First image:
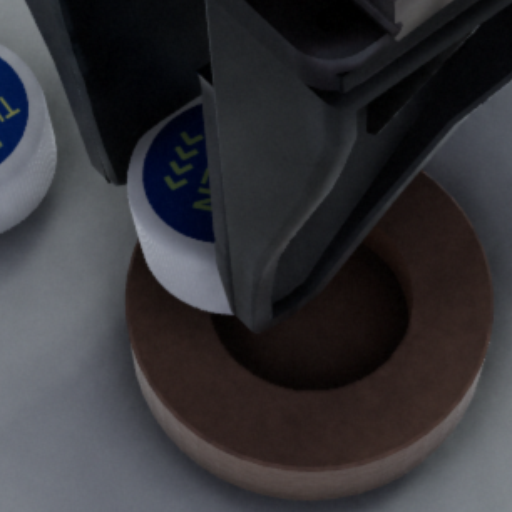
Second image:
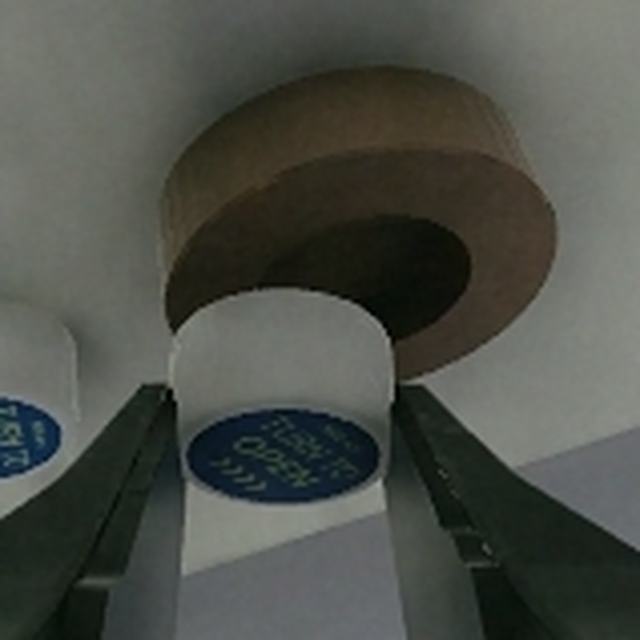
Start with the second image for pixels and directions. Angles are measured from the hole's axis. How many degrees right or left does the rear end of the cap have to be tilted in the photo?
8° right.
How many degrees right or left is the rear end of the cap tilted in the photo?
8° left.
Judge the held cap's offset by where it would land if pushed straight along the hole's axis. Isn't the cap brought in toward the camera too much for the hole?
No
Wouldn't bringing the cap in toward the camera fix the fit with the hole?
Yes
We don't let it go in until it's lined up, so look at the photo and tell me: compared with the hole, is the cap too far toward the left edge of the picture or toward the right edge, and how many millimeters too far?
Toward the left edge, 13.2 mm
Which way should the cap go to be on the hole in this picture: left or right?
right
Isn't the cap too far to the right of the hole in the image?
No
